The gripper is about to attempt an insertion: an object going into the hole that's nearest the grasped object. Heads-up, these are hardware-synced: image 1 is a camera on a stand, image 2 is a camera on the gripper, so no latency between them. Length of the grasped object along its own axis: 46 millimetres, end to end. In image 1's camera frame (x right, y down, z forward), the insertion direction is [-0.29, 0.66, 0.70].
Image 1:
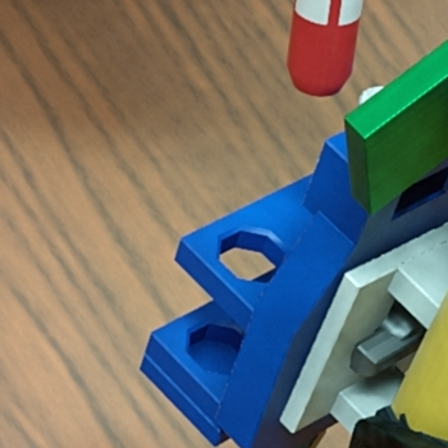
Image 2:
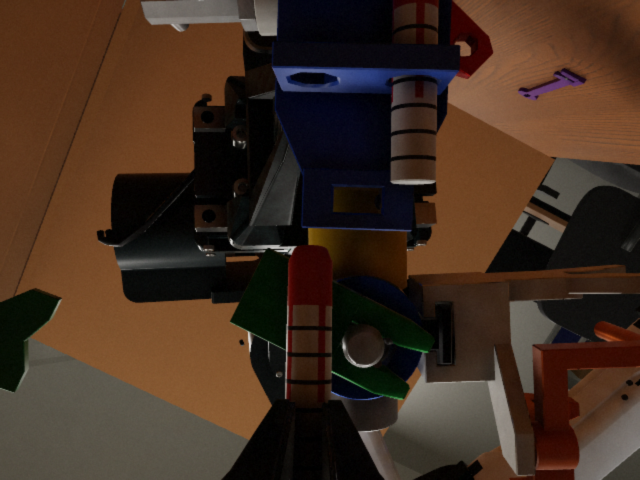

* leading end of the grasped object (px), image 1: [316, 85]
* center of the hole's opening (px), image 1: [253, 254]
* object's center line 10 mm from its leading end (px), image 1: [325, 20]
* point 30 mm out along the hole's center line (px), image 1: [308, 106]
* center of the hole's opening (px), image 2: [313, 79]
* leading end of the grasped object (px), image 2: [310, 247]
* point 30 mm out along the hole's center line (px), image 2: [310, 227]
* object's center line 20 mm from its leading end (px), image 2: [309, 347]
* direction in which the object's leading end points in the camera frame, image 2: [0.01, -0.98, 0.19]
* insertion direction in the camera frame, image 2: [0.02, -1.00, -0.04]
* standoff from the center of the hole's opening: 34.1 mm
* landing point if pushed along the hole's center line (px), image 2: [313, 80]
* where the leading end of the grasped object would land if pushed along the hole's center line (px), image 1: [254, 254]
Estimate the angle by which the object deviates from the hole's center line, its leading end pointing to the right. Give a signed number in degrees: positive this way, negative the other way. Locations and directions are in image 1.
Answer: 11
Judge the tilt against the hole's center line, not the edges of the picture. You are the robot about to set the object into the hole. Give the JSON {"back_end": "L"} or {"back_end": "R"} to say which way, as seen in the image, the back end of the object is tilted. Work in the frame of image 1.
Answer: {"back_end": "L"}
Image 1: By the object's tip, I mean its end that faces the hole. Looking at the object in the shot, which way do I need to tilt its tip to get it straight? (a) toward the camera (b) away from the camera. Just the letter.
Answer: b
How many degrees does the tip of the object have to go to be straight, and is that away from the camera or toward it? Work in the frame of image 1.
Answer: 8°, away from the camera
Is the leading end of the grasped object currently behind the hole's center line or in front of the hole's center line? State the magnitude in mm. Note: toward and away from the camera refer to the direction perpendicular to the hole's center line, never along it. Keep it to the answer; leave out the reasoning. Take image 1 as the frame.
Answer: 0.0 mm
